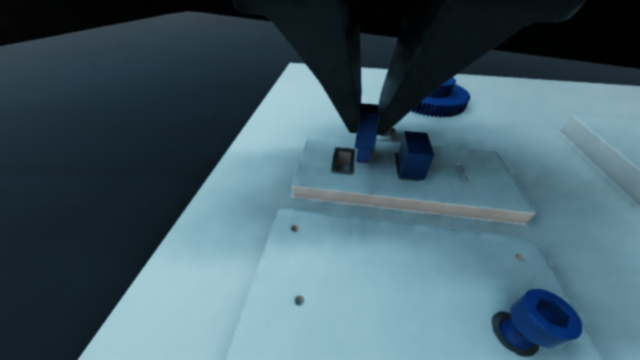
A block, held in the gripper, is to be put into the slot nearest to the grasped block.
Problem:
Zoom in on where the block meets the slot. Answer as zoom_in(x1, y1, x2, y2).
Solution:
zoom_in(320, 80, 430, 190)
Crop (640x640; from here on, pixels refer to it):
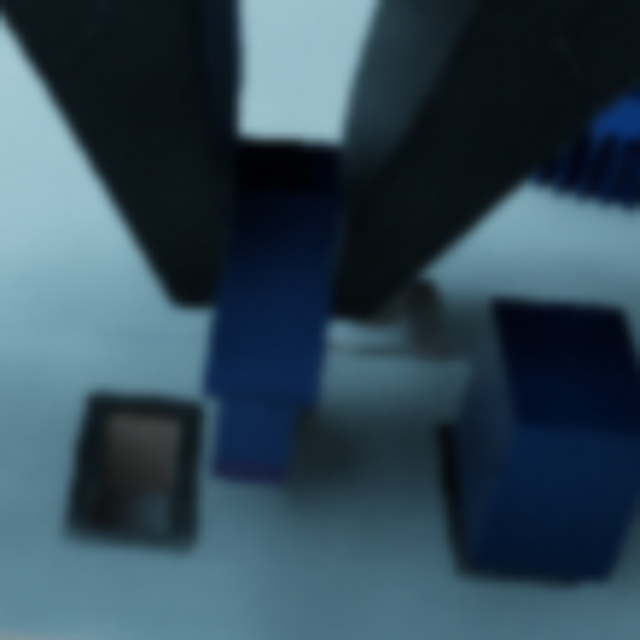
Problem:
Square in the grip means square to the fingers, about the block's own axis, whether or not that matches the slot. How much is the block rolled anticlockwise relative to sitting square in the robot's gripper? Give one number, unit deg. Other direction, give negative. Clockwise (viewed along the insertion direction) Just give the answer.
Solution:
-1
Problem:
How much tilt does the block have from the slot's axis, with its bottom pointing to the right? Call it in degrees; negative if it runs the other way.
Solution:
1
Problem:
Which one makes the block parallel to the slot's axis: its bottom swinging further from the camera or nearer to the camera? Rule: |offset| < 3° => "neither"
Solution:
neither
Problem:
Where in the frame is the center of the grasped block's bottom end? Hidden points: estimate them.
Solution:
(251, 423)
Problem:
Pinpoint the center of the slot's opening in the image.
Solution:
(137, 466)
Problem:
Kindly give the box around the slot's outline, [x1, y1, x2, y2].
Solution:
[90, 405, 180, 534]
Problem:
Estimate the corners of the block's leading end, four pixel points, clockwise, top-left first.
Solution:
(222, 365), (290, 372), (284, 487), (209, 478)
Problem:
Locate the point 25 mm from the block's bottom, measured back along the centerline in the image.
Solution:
(287, 176)
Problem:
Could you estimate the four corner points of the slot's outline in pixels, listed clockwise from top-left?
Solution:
(108, 405), (180, 412), (170, 534), (90, 526)
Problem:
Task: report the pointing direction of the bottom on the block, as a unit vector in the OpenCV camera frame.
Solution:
[0.00, 0.74, 0.67]
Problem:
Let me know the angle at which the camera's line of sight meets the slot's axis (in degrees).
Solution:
53°
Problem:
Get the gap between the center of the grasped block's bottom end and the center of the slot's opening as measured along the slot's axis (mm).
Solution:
6.6 mm
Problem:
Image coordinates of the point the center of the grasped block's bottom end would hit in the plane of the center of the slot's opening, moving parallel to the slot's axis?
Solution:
(242, 478)
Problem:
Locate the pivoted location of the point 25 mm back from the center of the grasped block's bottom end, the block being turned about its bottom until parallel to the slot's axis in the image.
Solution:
(291, 177)
